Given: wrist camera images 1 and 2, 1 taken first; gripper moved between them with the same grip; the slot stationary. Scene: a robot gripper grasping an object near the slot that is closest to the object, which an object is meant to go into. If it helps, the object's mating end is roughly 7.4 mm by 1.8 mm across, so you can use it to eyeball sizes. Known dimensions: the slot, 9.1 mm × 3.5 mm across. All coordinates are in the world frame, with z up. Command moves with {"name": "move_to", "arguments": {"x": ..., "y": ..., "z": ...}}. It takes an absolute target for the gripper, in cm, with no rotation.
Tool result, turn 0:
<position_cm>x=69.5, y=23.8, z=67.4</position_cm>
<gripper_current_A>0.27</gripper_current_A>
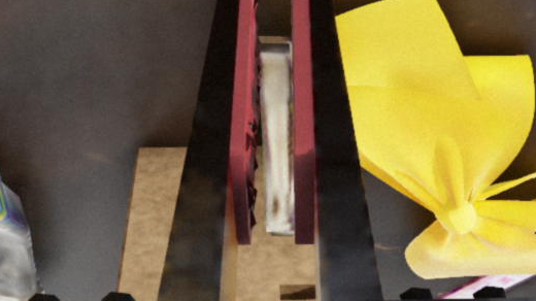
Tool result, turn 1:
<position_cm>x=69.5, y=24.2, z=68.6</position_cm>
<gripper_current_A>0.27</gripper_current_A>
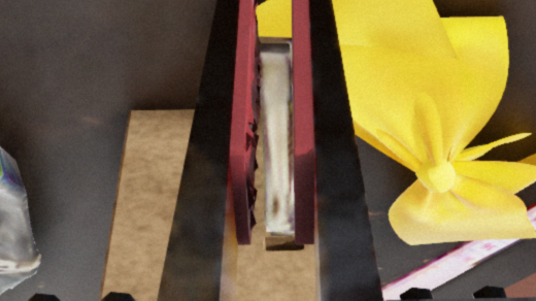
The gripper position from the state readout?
x=69.5, y=24.2, z=68.6

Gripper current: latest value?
0.27 A
